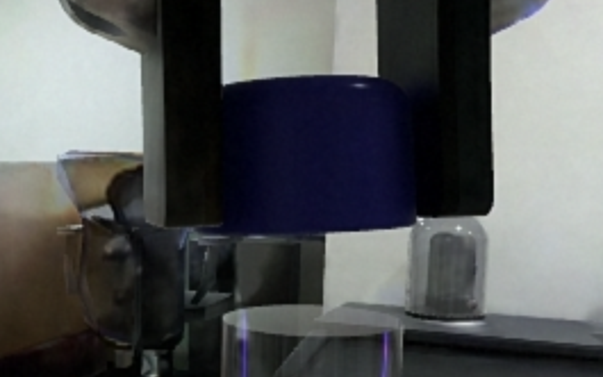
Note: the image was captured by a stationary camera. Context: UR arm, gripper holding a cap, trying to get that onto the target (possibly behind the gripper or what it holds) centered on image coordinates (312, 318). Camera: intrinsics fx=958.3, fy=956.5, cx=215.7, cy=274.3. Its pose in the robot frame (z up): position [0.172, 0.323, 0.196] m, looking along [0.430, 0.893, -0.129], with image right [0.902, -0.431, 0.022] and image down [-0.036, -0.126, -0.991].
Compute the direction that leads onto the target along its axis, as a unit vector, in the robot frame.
[0.00, 0.00, -1.00]
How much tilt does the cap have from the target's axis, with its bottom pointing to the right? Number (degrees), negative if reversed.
4
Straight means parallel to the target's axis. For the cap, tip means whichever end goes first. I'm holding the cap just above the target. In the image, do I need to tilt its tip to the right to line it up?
No
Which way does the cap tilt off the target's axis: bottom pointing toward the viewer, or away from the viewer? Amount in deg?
2° toward
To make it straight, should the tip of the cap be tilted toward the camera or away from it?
The tip should be tilted 2° away from the camera.
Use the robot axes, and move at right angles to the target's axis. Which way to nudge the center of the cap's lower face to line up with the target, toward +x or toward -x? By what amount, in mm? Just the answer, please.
0.9 mm +x
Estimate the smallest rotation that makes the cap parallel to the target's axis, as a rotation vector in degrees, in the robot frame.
[4, 2, 0]
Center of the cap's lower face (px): [303, 229]
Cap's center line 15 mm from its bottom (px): [299, 122]
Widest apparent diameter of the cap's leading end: 223 px
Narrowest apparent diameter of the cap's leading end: 9 px
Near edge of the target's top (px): [312, 336]
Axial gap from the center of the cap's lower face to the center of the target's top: 12.6 mm
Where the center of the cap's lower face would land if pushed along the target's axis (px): [300, 317]
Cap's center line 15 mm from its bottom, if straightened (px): [307, 121]
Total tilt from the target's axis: 5°
